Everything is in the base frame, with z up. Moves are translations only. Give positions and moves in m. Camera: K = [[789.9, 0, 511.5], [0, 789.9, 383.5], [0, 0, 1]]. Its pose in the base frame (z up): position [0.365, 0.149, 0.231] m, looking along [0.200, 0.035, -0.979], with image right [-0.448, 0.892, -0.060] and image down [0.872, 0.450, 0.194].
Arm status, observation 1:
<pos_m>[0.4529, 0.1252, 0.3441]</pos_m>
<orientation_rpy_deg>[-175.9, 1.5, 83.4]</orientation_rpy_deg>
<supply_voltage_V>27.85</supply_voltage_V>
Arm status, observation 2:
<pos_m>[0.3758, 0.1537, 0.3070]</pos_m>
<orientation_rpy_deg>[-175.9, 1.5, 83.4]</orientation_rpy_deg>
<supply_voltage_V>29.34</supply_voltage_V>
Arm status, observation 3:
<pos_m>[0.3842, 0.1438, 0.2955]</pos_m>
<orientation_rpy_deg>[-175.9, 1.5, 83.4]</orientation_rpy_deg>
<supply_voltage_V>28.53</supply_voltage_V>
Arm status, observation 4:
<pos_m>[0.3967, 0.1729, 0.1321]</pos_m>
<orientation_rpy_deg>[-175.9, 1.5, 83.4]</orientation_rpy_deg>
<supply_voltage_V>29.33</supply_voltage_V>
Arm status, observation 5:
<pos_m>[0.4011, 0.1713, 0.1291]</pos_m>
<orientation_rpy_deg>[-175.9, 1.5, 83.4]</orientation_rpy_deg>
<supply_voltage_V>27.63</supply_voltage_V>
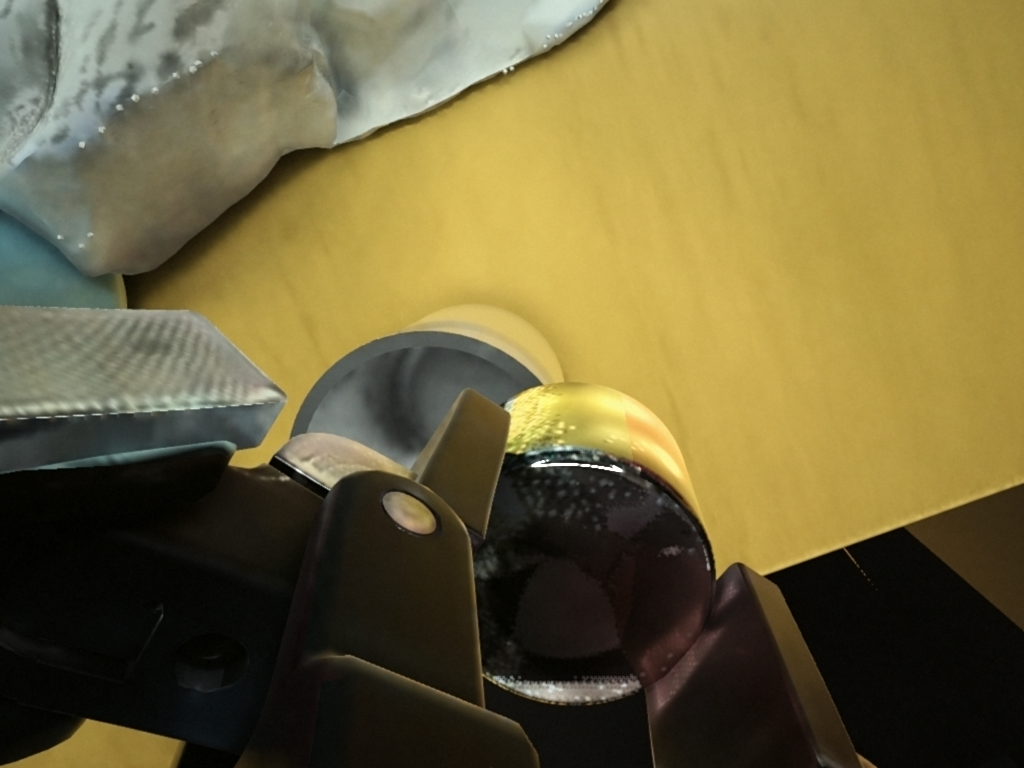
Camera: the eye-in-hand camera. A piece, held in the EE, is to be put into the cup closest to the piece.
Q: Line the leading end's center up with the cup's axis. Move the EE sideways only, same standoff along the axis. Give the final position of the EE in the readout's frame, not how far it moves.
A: [0.4184, 0.1497, 0.1291]
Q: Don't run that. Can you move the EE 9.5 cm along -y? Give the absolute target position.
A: [0.4011, 0.0763, 0.1291]
